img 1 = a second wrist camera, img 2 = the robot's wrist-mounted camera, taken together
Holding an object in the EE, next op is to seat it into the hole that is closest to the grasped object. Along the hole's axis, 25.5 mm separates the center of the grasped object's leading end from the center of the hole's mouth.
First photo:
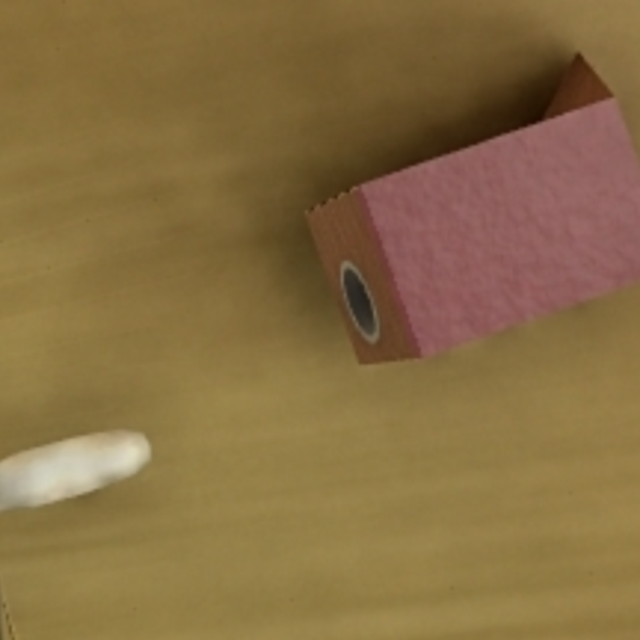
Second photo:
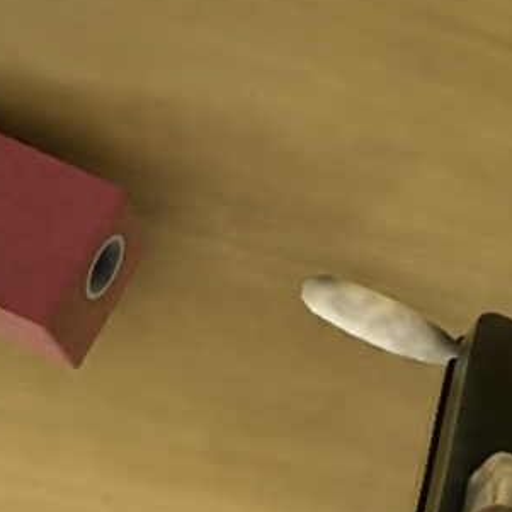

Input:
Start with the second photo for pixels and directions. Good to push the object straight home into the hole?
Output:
Not yet. Swing the object's back end 4 degrees towards the camera, pivoting on its leading end. Move the object 8.4 mm down in the image and 5.0 mm away from the camera. Then push it straight in.

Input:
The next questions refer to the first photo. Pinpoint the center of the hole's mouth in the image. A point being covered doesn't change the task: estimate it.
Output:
(359, 302)

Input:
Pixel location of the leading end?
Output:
(150, 445)

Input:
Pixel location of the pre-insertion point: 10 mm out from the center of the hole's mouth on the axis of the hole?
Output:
(272, 332)

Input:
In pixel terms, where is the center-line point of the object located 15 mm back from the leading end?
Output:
(19, 482)

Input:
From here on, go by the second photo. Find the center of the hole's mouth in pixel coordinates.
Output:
(105, 267)

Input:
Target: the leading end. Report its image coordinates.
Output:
(302, 284)

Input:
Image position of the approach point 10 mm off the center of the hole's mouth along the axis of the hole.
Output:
(174, 298)

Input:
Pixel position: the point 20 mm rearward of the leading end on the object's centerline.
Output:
(444, 350)

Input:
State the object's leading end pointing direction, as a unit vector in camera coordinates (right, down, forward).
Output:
[-0.91, -0.41, -0.09]

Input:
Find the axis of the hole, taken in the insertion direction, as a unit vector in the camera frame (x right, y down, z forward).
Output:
[-0.91, -0.41, -0.02]

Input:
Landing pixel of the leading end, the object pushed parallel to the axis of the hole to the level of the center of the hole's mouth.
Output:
(119, 202)

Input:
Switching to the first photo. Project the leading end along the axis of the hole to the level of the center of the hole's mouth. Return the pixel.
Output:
(365, 369)

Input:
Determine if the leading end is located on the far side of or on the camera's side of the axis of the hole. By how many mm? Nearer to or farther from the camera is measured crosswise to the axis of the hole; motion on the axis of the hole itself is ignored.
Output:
Far side, 6.7 mm

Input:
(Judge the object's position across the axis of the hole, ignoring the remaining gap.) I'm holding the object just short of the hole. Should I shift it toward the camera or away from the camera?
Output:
I should shift it toward the camera.
